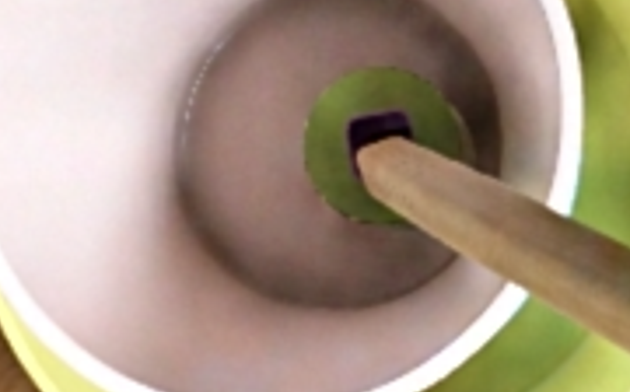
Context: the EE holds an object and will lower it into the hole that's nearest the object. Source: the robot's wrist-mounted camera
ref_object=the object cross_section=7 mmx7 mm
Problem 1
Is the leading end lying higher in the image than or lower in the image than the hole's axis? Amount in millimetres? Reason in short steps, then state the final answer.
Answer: Leading end at [384, 165], hole at [381, 145]
Gap along the axis ≈ 5.3 mm
Pushed straight in, it lands at [388, 167]
Its miss has a component of 22.4 px toward the bottom of the picture
Scale that way ≈ 7.14 px/mm
Offset = 22.4 / 7.14 = 3.1 mm
Answer: lower, 3.1 mm
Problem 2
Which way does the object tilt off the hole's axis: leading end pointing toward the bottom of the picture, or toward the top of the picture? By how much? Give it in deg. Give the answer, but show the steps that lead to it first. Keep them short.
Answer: Leading end at [384, 165]
50 mm back along its center line: [445, 198]
If it were straight, that would be at [341, 142]
The difference has a component of 55.6 px toward the bottom of the picture
At about 8.67 px/mm, that's 55.6 / 8.67 = 6.4 mm
Its rear end leans asin(6.4 / 50) = 7° that way, so its leading end points toward the top of the picture
Answer: up, 7 deg
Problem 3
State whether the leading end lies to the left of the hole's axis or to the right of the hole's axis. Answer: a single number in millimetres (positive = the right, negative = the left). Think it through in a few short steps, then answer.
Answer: Leading end at [384, 165], hole at [381, 145]
Gap along the axis ≈ 5.3 mm
Pushed straight in, it lands at [388, 167]
Its miss has a component of 7.6 px to the right
Scale that way ≈ 7.12 px/mm
Offset = 7.6 / 7.12 = 1.1 mm
Answer: 1.1
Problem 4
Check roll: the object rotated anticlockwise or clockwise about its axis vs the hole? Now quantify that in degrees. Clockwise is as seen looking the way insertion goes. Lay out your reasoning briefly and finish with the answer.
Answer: Across its leading end, its midline runs from [361, 174] to [408, 157]
Matched to the hole, that would run from [360, 170] to [409, 161]
So it's rolled about 10° anticlockwise
Answer: anticlockwise, 10 deg
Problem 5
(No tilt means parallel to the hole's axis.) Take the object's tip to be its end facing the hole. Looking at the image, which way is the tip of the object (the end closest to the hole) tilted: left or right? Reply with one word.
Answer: left
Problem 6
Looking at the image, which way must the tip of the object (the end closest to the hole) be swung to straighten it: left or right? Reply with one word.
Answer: right
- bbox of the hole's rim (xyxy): [345, 109, 416, 180]
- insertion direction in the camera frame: [0.07, 0.04, 1.00]
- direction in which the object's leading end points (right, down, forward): [-0.17, -0.09, 0.98]
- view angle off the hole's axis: 7 deg
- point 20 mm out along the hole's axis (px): [365, 135]
